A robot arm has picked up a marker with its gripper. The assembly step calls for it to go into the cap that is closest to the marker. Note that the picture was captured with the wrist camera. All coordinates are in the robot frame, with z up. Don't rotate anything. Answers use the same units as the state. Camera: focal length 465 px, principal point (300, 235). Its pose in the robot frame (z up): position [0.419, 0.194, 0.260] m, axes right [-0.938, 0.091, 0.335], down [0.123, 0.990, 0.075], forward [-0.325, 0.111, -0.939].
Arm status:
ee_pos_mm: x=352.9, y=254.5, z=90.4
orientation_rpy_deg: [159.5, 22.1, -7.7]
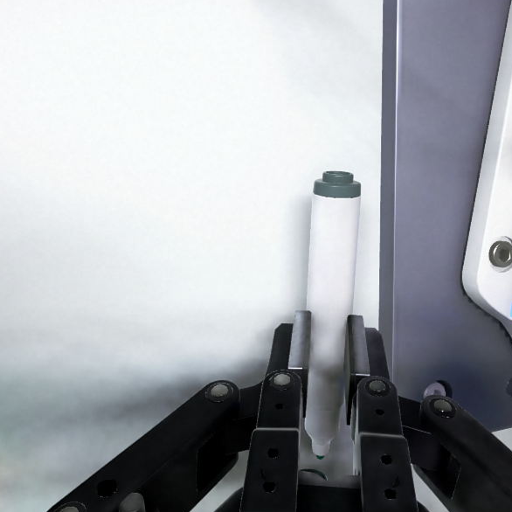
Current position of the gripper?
x=352.9, y=254.5, z=90.4

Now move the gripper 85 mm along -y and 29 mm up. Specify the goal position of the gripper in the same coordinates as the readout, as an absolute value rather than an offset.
x=352.9, y=169.5, z=119.4

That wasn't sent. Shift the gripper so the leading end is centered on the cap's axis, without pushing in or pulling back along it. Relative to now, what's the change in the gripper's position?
x=4.9, y=-0.4, z=-2.1
